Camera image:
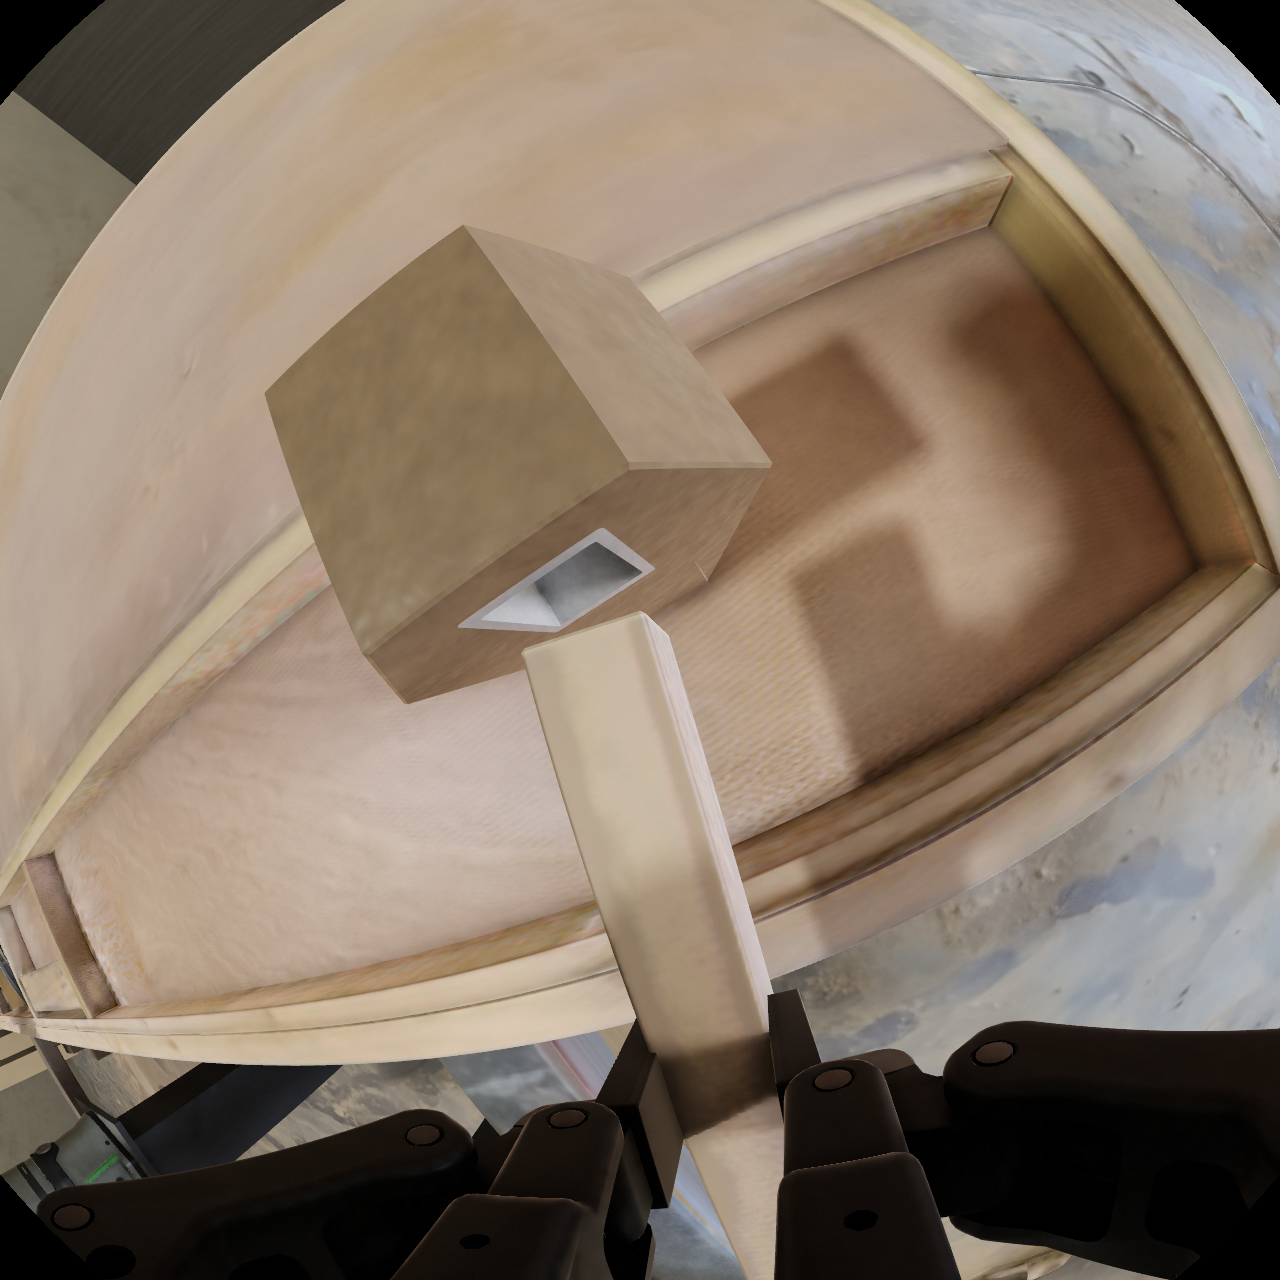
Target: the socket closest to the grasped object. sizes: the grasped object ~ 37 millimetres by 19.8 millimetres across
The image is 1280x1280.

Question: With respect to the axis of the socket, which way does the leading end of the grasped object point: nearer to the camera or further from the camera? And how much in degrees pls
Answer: Further, 1°

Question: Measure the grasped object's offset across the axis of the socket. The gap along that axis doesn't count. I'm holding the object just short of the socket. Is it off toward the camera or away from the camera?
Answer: It's off toward the camera.

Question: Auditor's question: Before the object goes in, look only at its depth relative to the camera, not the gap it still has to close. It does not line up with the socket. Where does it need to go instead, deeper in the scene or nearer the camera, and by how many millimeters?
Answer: Deeper in the scene, 3 mm

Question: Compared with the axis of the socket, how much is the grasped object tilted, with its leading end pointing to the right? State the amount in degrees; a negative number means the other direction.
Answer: +14

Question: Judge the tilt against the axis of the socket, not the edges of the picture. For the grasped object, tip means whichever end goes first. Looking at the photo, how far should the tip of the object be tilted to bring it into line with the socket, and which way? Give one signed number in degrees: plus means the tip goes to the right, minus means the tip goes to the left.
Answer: -14°

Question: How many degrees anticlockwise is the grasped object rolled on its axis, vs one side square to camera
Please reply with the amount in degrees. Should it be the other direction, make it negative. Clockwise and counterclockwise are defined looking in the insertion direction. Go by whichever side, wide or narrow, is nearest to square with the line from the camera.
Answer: +10

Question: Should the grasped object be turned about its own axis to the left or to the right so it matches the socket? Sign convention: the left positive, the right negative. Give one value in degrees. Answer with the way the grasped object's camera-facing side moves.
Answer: +4

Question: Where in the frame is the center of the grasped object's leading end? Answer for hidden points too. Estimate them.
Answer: (605, 640)

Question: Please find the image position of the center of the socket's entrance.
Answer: (573, 592)

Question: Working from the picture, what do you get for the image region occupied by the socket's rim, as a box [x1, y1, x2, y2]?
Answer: [479, 540, 643, 626]

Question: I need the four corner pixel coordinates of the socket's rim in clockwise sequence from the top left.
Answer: (479, 619), (595, 540), (643, 572), (559, 626)

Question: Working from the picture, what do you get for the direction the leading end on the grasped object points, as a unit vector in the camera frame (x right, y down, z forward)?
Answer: [-0.28, -0.95, 0.12]

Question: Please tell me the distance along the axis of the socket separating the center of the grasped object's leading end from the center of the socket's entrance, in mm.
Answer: 11 mm

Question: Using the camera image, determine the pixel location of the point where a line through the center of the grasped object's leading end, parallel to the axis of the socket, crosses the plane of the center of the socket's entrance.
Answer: (573, 586)

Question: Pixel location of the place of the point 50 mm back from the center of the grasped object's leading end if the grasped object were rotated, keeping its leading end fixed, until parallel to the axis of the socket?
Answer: (746, 875)

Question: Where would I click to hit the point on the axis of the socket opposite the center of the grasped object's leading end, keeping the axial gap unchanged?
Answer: (604, 643)

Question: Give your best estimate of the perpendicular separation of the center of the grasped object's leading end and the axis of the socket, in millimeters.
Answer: 3 mm
